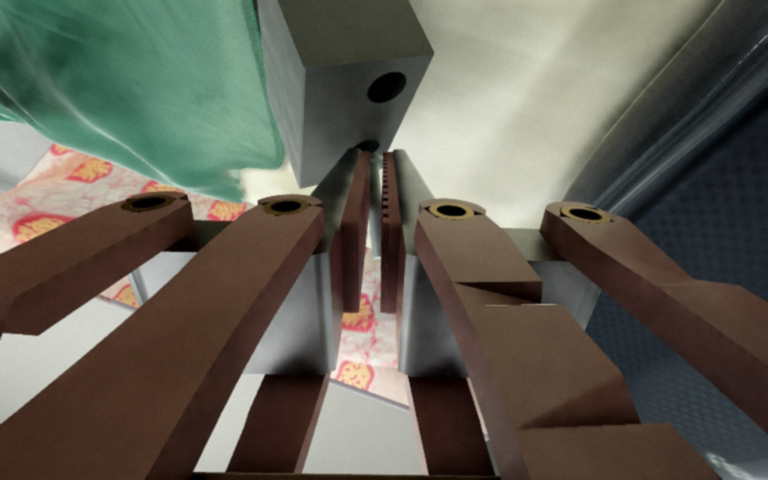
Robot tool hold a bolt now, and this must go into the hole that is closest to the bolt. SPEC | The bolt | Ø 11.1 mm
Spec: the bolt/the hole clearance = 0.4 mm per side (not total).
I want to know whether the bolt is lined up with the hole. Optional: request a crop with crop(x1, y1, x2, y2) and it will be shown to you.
crop(320, 130, 470, 280)
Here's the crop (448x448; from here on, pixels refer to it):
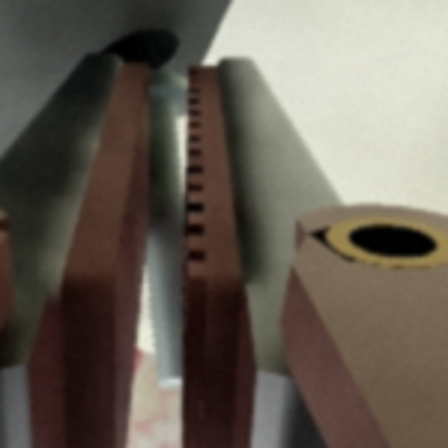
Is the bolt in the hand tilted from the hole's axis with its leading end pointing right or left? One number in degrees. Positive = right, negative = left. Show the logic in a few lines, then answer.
Leading end at (147, 80)
30 mm back along its center line: (175, 320)
If it were straight, that would be at (240, 304)
The difference has a component of 65.5 px left
At about 8.69 px/mm, that's 65.5 / 8.69 = 7.5 mm
Its back end leans asin(7.5 / 30) = 14° that way, so its leading end points right
Answer: 14
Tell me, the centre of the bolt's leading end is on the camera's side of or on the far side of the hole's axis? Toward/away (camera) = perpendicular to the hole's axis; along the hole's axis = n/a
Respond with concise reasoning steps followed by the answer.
Leading end at (147, 80), hole at (134, 57)
Gap along the axis ≈ 4.6 mm
Pushed straight in, it lands at (134, 47)
Its miss has a component of 9.1 px towards the camera
Scale that way ≈ 3.86 px/mm
Offset = 9.1 / 3.86 = 2.4 mm
Answer: camera's side
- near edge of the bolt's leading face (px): (140, 61)
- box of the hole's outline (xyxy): [89, 28, 178, 85]
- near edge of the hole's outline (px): (125, 35)
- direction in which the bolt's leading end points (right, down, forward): [-0.12, -0.97, 0.20]
